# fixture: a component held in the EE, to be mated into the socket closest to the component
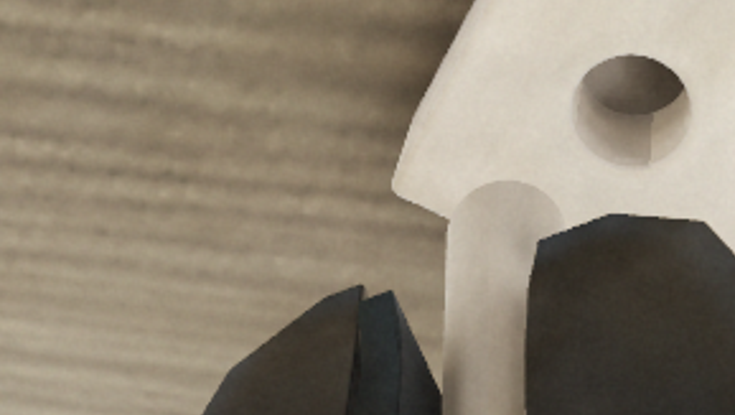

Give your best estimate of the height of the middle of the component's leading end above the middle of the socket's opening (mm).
20.3 mm
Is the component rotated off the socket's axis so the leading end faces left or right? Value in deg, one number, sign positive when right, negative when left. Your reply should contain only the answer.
-5
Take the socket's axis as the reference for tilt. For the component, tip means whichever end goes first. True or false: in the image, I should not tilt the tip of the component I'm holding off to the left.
True
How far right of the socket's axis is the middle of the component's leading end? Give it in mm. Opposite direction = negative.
-8.2
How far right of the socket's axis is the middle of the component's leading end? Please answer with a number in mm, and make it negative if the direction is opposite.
-8.2
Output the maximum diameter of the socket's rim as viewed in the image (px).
120 px
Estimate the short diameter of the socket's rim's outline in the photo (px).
113 px
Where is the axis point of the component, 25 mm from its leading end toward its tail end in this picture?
[510, 378]
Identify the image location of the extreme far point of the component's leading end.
[499, 286]
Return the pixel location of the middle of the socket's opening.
[630, 113]
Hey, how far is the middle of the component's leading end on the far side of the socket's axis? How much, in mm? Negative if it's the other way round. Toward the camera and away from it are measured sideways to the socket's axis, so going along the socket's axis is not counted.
3.7
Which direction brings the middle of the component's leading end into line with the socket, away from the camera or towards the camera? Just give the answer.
Towards
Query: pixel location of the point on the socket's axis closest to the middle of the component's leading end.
[622, 202]
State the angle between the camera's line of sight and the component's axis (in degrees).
23°
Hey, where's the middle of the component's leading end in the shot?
[506, 232]
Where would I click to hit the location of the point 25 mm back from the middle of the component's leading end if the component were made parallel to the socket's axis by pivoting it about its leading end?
[478, 371]
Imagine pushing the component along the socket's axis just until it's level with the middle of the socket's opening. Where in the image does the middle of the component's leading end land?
[525, 141]
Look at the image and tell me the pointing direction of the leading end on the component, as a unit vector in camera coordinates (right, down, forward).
[0.07, -0.36, 0.93]
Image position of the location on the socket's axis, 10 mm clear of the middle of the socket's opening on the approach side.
[627, 155]
